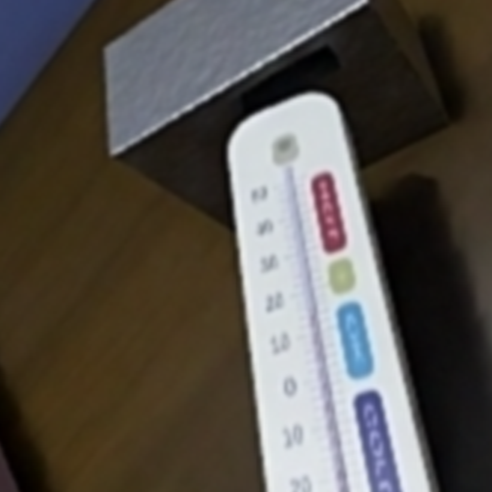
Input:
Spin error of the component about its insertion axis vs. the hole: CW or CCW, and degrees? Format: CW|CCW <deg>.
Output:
CW 10
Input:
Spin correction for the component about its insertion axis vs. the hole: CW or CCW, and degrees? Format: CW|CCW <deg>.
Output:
CCW 10
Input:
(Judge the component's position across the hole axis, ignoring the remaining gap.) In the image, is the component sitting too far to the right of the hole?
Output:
No
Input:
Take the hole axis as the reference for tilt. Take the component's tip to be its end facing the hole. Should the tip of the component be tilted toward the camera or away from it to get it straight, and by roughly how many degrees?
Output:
Toward the camera, 4°
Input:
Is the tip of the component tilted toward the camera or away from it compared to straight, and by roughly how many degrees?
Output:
Away from the camera, 4°
